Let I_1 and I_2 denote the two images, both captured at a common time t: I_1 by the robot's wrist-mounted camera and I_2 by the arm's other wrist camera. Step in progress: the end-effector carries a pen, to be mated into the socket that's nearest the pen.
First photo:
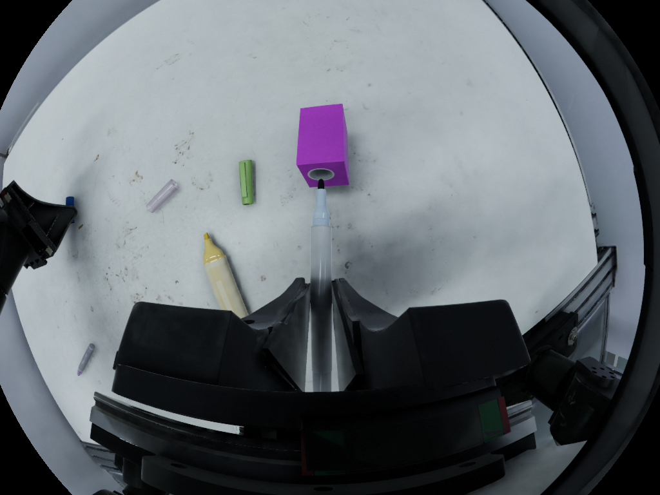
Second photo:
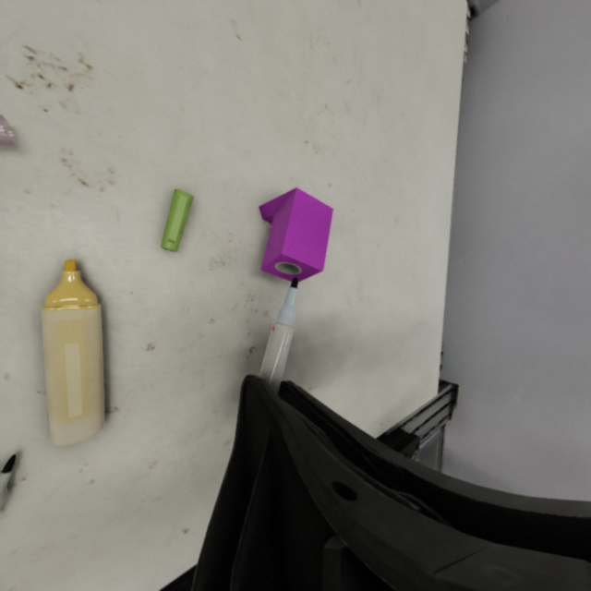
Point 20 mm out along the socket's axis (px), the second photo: (282, 296)
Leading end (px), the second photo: (296, 277)
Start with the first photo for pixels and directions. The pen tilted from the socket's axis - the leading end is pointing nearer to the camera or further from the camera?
Nearer
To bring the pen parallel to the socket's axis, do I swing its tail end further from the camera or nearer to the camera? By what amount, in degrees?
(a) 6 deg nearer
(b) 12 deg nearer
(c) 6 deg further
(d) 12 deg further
a
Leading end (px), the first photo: (321, 179)
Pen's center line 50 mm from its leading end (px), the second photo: (275, 355)
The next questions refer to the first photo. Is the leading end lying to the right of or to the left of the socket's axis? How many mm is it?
0 mm
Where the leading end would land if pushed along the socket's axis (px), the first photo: (321, 167)
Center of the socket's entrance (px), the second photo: (288, 268)
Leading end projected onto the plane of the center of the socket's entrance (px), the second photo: (298, 265)
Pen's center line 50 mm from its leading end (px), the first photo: (321, 257)
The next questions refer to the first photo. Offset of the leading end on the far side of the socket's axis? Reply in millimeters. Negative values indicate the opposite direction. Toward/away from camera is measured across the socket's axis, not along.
-11
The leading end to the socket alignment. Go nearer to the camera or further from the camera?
Further
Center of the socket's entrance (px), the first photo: (321, 174)
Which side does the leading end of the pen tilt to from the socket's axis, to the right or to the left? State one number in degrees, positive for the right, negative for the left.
-1
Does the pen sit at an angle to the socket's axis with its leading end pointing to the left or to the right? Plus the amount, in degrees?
Left, 1 deg
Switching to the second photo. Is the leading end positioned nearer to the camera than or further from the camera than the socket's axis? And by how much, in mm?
Nearer, 9 mm
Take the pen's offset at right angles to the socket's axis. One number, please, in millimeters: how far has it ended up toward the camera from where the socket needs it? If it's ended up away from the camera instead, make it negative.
+9 mm
